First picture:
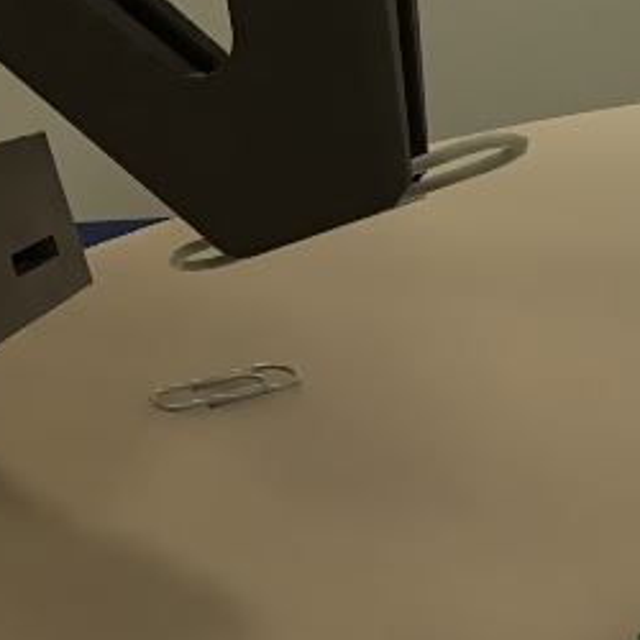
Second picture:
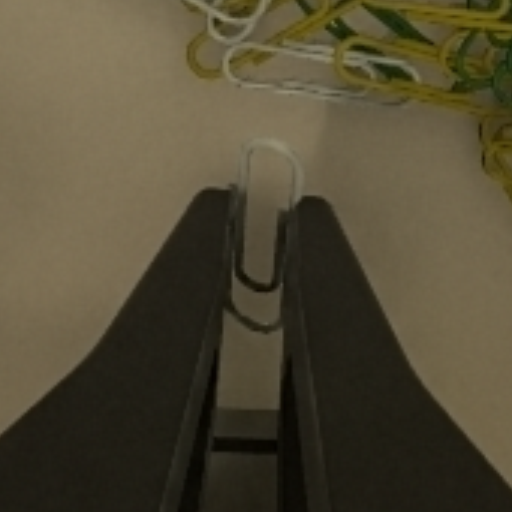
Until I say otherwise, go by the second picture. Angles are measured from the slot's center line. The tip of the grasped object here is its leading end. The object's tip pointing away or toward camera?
away

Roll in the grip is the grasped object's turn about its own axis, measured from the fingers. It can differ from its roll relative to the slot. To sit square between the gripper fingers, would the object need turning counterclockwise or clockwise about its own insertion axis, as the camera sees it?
Counterclockwise

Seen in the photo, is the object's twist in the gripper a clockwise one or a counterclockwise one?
It's a clockwise twist.

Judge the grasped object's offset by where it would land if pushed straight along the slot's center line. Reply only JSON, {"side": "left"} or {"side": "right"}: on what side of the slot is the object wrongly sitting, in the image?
{"side": "right"}

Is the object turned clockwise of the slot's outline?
Yes.

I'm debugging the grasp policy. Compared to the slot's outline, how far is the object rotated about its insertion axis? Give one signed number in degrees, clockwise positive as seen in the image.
25°

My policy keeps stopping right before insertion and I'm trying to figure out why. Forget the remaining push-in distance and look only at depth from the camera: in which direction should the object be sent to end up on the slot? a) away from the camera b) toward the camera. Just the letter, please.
b
